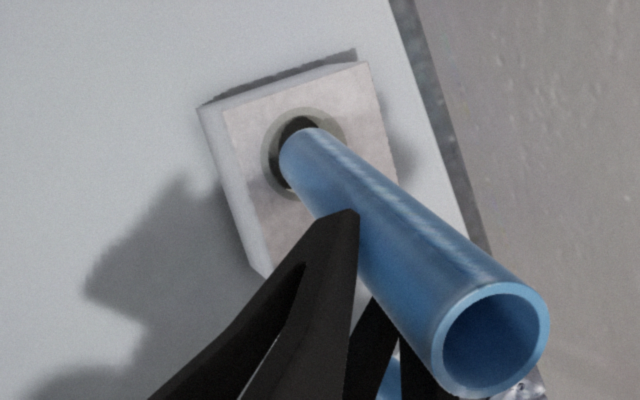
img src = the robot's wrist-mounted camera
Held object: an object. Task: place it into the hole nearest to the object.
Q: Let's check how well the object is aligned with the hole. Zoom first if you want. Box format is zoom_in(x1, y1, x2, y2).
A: zoom_in(220, 10, 480, 270)
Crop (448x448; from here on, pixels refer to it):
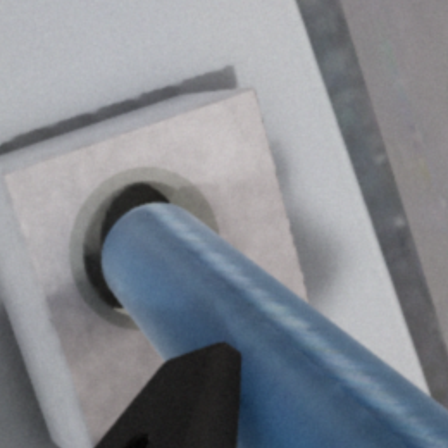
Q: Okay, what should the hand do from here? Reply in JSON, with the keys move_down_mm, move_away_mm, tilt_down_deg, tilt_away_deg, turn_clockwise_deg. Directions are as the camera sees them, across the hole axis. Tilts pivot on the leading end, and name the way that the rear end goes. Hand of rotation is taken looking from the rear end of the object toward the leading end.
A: {"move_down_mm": -1.0, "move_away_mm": 0.3, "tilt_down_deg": -11, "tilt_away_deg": 6, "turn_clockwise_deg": 0}
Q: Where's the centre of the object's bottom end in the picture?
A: (155, 257)
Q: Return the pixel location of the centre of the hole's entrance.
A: (147, 249)
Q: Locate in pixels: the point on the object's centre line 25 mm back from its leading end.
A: (192, 294)
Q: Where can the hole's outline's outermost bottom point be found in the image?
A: (131, 315)
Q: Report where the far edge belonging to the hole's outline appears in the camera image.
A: (206, 263)
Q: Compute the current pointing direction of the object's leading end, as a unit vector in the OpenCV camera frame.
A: [-0.27, -0.32, 0.91]
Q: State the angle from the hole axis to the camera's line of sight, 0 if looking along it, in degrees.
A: 24
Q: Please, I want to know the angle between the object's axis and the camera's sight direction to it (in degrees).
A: 21
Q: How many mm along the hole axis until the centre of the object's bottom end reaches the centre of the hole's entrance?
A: 5.4 mm
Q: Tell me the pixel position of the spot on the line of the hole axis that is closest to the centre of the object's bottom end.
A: (157, 252)
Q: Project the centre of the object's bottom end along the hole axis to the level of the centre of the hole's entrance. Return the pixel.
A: (144, 254)
